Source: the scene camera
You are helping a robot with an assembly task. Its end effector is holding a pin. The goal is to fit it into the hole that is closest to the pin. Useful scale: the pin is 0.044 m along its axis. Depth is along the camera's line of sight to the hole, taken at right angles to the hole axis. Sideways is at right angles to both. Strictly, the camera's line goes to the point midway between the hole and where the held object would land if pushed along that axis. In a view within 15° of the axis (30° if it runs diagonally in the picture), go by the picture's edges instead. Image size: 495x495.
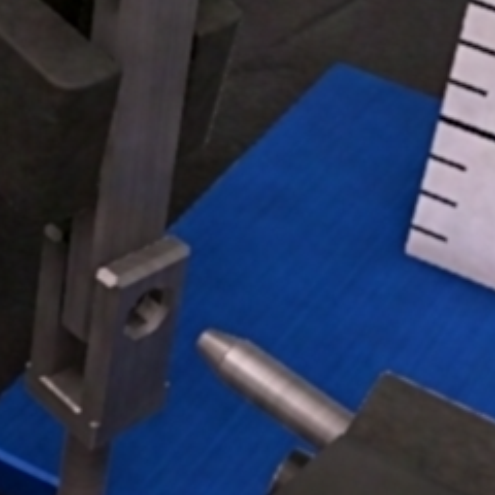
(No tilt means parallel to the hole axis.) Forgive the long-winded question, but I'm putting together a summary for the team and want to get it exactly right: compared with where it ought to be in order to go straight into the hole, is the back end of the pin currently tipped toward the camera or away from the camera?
Away
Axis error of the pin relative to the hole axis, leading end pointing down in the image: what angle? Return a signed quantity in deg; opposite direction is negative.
4.0
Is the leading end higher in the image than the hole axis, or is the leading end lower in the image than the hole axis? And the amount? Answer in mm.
1.5 mm higher
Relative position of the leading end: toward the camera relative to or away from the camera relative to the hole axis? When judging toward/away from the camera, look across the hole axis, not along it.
Toward
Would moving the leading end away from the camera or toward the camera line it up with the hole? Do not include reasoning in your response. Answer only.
Away
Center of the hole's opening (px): (148,311)
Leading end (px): (203,338)
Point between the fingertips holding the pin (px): (448,480)
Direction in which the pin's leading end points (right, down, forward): [-0.78, -0.46, 0.43]
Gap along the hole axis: 11.2 mm
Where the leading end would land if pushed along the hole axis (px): (134,281)
